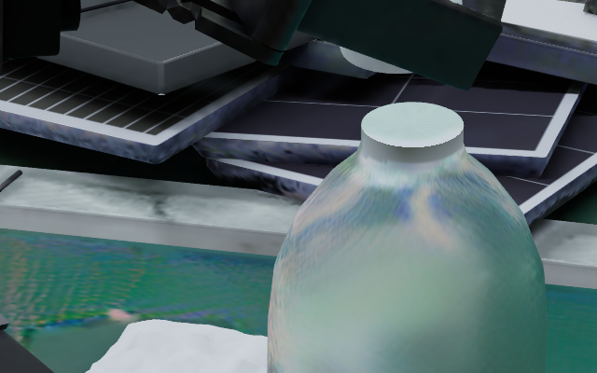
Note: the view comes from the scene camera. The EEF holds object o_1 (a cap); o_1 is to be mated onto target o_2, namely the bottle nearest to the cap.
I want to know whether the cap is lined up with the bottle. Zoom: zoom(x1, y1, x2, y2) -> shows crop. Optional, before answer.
zoom(270, 0, 500, 230)
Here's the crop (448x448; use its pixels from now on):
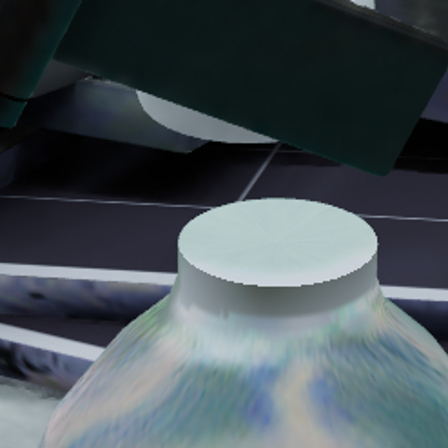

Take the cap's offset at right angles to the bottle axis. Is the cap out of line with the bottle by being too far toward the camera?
Yes

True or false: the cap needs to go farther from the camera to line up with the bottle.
True

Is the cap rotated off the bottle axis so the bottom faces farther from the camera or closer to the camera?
farther

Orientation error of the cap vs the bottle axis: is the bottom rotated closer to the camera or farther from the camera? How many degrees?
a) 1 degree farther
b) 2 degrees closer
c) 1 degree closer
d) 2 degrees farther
d

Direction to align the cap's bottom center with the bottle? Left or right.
right

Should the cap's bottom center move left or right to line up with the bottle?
right

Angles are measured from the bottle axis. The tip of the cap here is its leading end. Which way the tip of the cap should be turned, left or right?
It should be turned to the left.

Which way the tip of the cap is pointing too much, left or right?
It points too much to the right.
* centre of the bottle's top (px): [277, 241]
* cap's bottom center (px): [257, 89]
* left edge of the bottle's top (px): [177, 241]
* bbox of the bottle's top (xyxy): [179, 198, 377, 286]
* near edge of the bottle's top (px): [277, 287]
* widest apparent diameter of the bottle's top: 199 px
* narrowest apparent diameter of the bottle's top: 88 px
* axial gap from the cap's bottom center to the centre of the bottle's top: 26.1 mm
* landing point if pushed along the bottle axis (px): [256, 247]
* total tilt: 3 degrees
